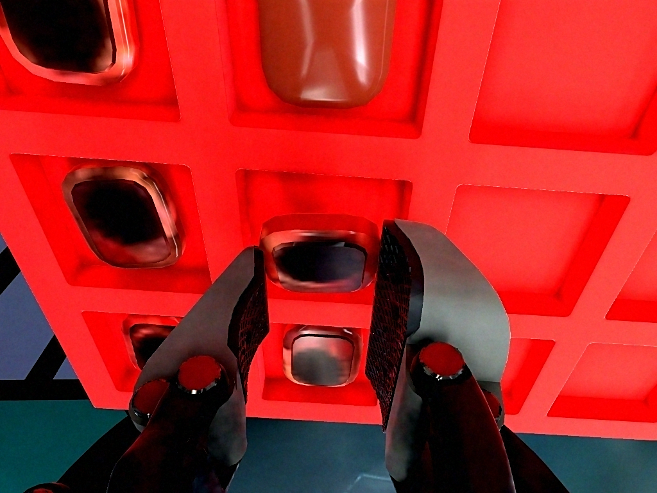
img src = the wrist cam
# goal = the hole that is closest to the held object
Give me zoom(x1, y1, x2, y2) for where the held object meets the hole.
zoom(130, 20, 500, 390)
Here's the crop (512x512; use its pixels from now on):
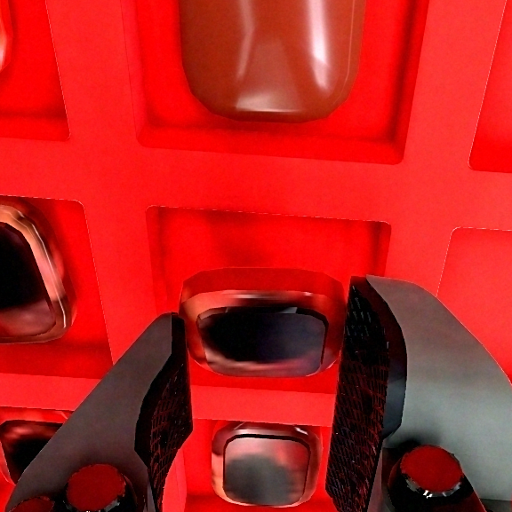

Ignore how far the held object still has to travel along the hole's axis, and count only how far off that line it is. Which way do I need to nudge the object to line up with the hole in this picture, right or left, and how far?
Right, 0.6 mm

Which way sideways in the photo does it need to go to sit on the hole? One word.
right

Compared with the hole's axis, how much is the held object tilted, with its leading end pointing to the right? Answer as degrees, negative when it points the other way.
-2

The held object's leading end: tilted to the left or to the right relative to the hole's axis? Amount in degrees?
Left, 2°

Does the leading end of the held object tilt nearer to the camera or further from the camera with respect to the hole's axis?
Nearer

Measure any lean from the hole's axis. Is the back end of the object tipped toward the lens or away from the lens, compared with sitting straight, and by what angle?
Away from the lens, 24°

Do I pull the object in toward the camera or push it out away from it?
Push it out away from the camera, 8.8 mm.

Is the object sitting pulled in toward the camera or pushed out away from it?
Pulled in toward the camera, 8.8 mm.
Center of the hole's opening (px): [266, 312]
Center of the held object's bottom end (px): [264, 307]
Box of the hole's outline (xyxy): [144, 206, 396, 396]
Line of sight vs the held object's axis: 62°
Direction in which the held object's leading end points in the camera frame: [0.01, -0.89, 0.46]
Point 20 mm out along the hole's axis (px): [263, 371]
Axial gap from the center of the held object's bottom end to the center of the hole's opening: 9.8 mm
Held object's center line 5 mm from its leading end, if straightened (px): [263, 322]
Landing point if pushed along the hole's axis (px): [265, 281]
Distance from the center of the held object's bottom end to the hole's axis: 8.9 mm
